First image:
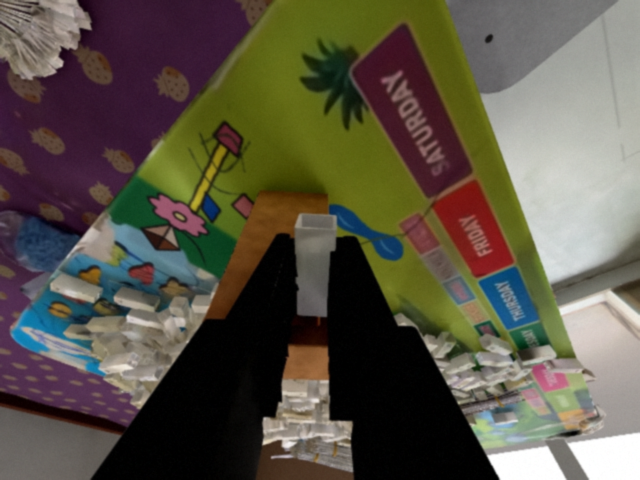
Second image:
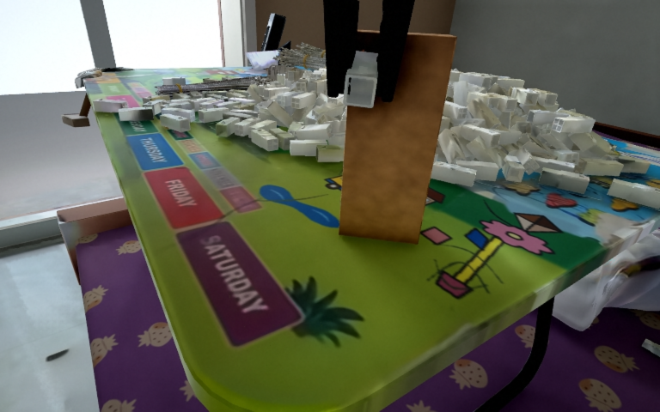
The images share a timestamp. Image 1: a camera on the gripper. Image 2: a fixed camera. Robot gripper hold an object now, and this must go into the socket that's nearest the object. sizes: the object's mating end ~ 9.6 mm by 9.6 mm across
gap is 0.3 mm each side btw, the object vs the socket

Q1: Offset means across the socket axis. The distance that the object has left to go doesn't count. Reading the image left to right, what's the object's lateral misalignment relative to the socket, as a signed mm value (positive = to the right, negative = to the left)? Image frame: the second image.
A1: -3 mm

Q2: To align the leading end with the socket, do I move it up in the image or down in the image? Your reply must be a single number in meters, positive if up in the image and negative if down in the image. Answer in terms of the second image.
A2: 0.000

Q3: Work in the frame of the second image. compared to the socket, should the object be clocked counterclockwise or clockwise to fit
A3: counterclockwise

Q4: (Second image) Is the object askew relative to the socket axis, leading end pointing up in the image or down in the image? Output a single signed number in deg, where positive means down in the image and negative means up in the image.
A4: -11.5
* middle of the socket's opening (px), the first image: [302, 310]
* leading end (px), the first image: [313, 305]
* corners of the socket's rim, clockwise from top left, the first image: [287, 295], [320, 297], [319, 326], [283, 324]
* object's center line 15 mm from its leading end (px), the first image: [315, 260]
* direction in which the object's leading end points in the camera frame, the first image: [-0.04, 0.90, 0.44]
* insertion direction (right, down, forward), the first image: [-0.06, 0.79, 0.61]
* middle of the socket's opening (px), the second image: [374, 65]
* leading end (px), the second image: [365, 64]
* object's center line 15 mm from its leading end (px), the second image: [362, 79]
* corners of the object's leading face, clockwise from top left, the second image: [354, 50], [379, 53], [375, 78], [351, 75]
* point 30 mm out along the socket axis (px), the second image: [369, 76]
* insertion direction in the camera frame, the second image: [0.15, -0.45, 0.88]
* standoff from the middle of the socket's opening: 0.003 m
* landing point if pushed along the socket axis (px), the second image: [365, 63]
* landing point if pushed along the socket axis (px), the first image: [313, 311]

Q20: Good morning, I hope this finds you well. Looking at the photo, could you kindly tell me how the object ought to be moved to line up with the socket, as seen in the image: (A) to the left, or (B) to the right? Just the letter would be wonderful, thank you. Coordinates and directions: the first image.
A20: A

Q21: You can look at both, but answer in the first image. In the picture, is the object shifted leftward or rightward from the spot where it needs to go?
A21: It's shifted rightward.
